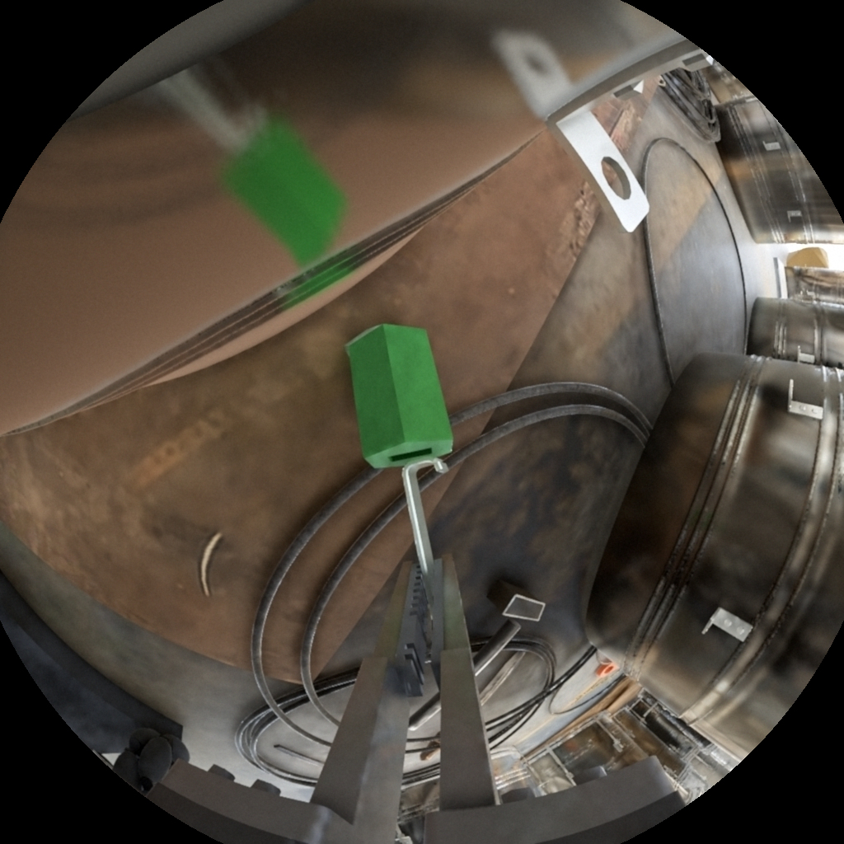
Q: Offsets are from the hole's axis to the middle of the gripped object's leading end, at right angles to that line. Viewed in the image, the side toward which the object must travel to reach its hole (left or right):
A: Left
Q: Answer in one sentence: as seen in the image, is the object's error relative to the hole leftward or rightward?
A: Its error is rightward.
